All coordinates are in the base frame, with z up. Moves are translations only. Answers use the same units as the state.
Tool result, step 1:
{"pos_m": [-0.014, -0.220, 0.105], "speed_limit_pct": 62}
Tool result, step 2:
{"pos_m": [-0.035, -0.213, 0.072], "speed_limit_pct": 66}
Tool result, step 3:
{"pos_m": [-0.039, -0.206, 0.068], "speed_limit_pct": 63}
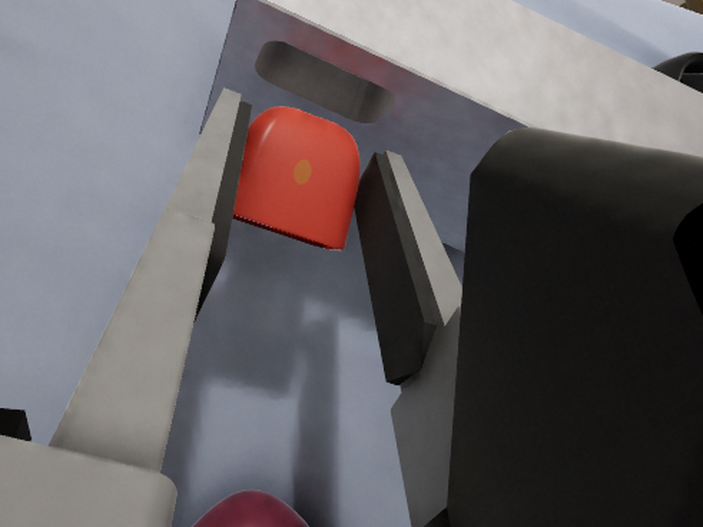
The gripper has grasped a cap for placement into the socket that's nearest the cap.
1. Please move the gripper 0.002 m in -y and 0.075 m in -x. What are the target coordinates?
[-0.114, -0.208, 0.068]

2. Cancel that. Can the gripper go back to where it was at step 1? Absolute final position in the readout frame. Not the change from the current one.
[-0.014, -0.220, 0.105]
